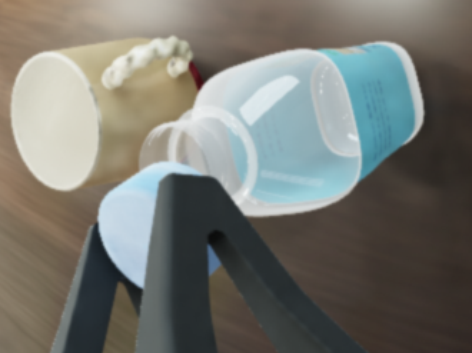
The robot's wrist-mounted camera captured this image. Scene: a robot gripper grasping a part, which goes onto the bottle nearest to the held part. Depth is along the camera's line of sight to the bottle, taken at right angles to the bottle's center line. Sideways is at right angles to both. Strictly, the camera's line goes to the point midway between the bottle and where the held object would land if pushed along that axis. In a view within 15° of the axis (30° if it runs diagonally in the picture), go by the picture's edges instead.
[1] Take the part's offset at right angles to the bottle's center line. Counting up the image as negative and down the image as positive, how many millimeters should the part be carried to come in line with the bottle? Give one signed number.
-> -11.7 mm

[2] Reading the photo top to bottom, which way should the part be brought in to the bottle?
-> Toward the top

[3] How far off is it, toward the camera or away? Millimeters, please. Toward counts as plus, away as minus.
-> +6.0 mm

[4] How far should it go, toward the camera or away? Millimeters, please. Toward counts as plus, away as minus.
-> -6.0 mm

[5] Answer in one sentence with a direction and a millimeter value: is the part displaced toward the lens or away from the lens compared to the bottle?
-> It is displaced 6.0 mm toward the lens.

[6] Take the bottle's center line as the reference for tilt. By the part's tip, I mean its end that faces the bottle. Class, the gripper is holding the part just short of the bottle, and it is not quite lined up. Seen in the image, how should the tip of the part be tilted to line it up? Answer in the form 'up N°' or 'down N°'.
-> down 12°

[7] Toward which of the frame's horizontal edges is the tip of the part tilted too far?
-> Toward the top edge
